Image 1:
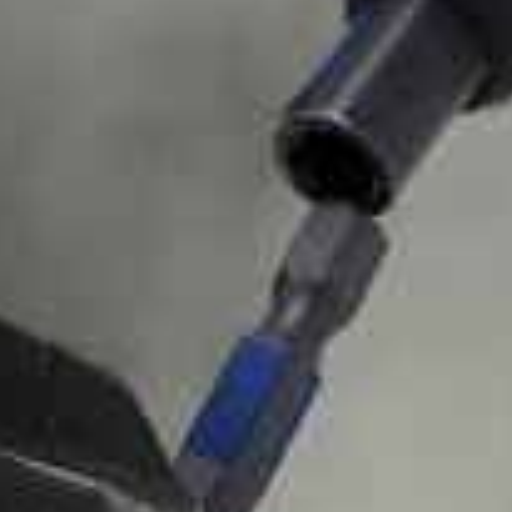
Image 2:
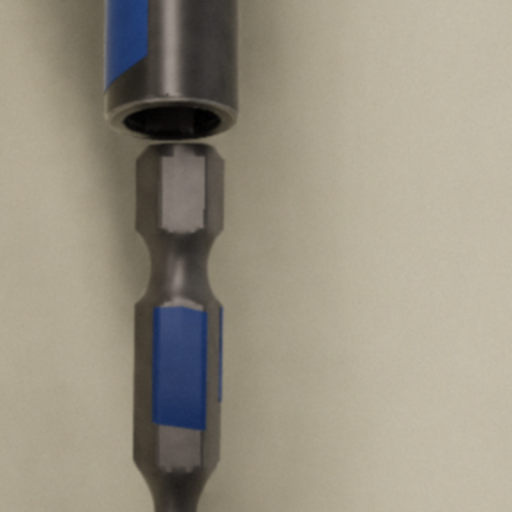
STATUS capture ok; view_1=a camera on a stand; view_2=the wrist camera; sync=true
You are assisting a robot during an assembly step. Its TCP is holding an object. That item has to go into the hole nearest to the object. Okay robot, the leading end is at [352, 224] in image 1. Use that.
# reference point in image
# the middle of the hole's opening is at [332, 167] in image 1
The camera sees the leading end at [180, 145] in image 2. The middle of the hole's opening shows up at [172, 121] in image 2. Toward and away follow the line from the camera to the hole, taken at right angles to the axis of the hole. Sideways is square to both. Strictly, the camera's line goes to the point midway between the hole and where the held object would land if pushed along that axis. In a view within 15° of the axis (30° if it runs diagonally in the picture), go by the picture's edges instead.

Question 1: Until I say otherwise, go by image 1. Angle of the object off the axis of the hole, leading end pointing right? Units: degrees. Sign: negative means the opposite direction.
-7
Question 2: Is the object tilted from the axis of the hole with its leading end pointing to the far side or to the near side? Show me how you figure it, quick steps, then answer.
If it were straight, the object would be seen about 53° from end-on
It's seen about 61° from end-on
Its rear end leans 61 - 53 = 8° to the far side, so its leading end points to the near side
Final answer: Near side
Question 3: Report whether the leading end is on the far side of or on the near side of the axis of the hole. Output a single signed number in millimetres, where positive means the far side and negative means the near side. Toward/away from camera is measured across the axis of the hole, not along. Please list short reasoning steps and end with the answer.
Image 1: leading end at [352, 224], hole at [332, 167]
Image 2: leading end at [180, 145], hole at [172, 121]
Let g be the gap along the axis, d the offset away from image 1's camera, and s the offset to the right in image 1
s ≈ 3.6 mm
In image 1 it looks 2.4 mm out along the axis: 0.79 g + 0.62 d - 0.01 s = 2.4
In image 2 it looks 0.7 mm across the axis (right is positive): -0.64 d + 0.77 s = 0.7
Solving: g = 0.5 mm, d = 3.2 mm
Final answer: 3.2
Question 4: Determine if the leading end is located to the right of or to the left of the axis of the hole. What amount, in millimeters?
3.6 mm right
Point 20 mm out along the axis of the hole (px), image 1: [190, 360]
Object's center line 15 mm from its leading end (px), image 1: [263, 393]
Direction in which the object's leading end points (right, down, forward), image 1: [0.39, -0.75, 0.53]
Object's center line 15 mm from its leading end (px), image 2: [177, 332]
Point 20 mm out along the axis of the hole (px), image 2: [169, 381]
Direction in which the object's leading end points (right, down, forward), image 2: [0.00, -1.00, -0.08]
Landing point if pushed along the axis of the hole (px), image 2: [180, 140]
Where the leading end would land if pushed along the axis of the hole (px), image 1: [355, 220]
